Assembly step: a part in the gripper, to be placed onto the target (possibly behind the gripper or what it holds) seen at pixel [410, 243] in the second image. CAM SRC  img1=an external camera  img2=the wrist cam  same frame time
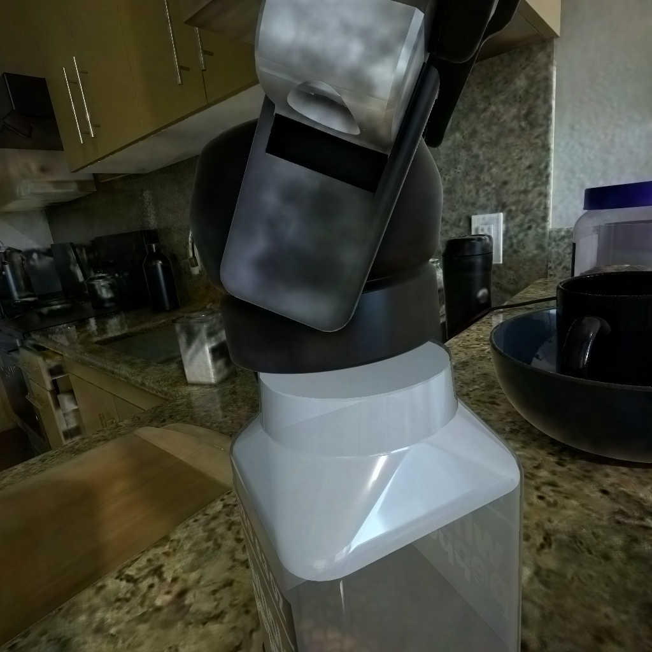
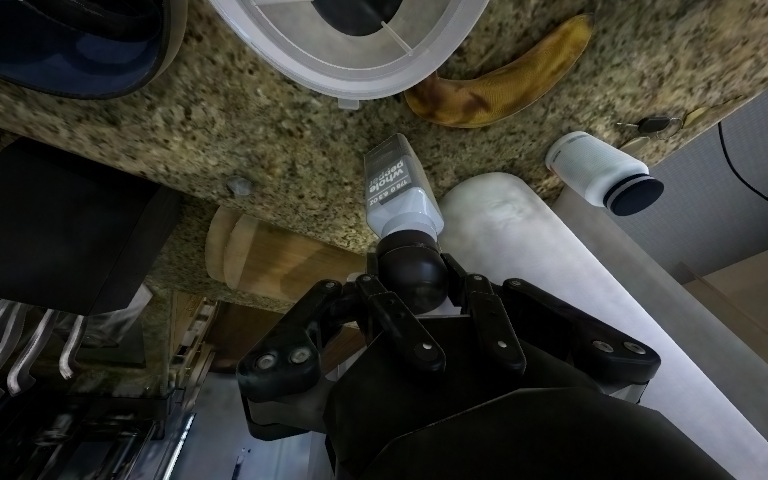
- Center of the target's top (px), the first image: (352,356)
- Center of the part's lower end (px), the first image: (334,336)
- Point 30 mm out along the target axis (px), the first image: (338,217)
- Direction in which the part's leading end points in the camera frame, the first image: [0.15, 0.96, 0.23]
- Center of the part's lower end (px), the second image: (405,250)
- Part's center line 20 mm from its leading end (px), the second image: (409,272)
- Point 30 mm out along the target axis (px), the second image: (417,275)
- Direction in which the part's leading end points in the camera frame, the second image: [-0.06, -0.73, 0.68]
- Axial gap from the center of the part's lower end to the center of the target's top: 4 mm
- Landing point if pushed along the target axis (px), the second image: (405,247)
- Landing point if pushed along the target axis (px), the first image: (335,351)
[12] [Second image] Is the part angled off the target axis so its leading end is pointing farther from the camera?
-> No
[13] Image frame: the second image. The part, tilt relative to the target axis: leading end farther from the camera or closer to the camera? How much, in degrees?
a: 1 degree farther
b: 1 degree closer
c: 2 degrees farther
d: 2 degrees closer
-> d
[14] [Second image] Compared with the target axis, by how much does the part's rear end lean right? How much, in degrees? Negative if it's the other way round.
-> -2
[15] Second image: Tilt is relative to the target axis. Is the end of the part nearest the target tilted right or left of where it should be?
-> right
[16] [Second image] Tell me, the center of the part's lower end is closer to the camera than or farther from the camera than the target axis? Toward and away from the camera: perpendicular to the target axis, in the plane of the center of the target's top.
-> Farther
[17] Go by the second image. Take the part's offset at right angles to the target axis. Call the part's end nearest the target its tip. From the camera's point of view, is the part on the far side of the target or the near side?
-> The far side
